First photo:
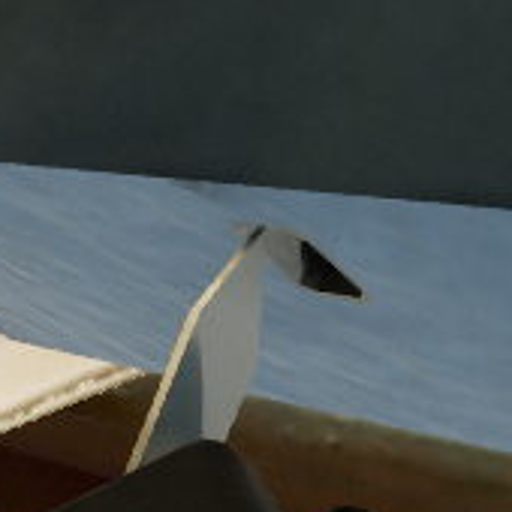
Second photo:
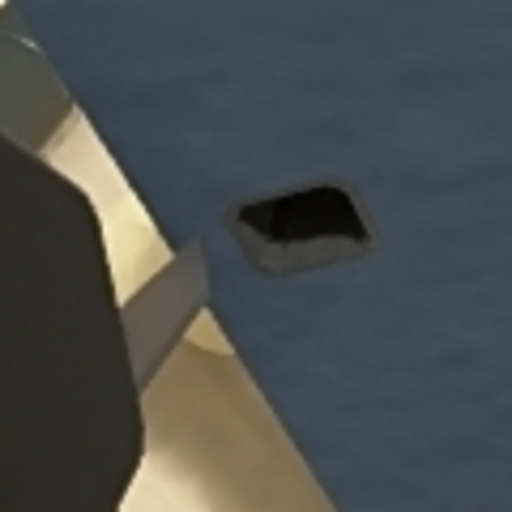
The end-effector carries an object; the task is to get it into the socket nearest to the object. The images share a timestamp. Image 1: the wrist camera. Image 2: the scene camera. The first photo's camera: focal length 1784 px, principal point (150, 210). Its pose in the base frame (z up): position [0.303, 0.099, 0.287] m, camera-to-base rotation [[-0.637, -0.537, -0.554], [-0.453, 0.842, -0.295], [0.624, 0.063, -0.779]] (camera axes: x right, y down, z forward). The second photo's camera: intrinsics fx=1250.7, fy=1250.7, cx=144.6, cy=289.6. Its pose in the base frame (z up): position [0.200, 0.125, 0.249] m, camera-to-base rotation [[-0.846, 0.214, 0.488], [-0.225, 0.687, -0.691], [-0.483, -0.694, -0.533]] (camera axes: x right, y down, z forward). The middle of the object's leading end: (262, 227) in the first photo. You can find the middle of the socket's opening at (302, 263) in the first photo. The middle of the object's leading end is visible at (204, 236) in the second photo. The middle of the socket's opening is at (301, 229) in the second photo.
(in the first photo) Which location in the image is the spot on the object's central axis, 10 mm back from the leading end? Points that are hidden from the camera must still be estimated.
(209, 363)
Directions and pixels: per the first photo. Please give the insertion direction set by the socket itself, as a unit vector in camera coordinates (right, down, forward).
[0.45, -0.84, 0.29]
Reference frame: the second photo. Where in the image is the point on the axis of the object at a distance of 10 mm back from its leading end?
(148, 319)
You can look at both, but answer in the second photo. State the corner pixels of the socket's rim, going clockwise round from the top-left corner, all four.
(228, 210), (340, 181), (375, 248), (266, 273)
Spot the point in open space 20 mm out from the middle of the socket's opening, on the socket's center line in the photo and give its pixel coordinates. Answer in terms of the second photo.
(251, 466)
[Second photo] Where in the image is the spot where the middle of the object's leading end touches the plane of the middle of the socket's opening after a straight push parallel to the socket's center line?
(206, 227)
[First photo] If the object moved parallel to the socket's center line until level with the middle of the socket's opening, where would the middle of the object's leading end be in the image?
(269, 215)
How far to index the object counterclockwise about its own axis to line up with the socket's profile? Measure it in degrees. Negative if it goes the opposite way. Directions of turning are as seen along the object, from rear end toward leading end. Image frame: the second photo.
0
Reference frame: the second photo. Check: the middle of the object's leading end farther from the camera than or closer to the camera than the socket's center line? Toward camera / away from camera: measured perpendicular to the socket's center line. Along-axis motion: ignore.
Farther
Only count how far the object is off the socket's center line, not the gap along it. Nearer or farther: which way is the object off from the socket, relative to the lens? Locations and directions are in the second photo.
Farther
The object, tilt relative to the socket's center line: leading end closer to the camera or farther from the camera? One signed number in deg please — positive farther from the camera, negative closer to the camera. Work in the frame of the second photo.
8
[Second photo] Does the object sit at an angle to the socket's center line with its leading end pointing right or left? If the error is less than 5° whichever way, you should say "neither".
Right
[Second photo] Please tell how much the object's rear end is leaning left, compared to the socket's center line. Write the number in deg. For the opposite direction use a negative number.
10
